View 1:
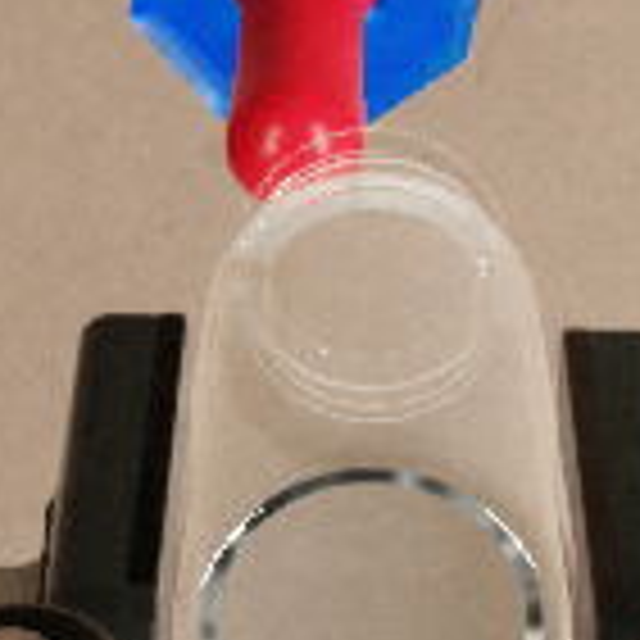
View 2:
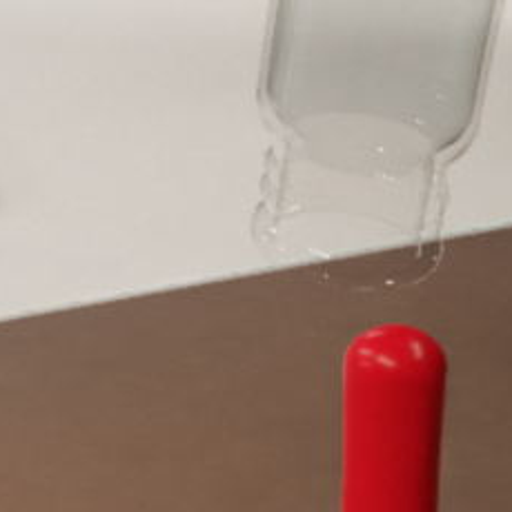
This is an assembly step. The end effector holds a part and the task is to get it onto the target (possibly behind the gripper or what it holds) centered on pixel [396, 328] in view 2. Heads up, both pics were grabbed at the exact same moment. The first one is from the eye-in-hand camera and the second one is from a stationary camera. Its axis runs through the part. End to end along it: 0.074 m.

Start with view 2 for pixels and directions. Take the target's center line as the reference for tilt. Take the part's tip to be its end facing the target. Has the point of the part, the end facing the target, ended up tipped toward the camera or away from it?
Away from it
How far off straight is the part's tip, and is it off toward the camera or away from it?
10°, away from the camera
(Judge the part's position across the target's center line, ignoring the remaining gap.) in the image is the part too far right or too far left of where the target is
too far left
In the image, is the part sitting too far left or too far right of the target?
Left
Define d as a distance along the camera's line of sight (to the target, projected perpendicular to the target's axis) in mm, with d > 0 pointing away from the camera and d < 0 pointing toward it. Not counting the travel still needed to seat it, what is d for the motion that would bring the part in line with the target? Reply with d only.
2.8
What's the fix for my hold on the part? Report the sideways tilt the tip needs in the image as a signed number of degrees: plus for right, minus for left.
7°
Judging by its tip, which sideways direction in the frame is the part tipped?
Left
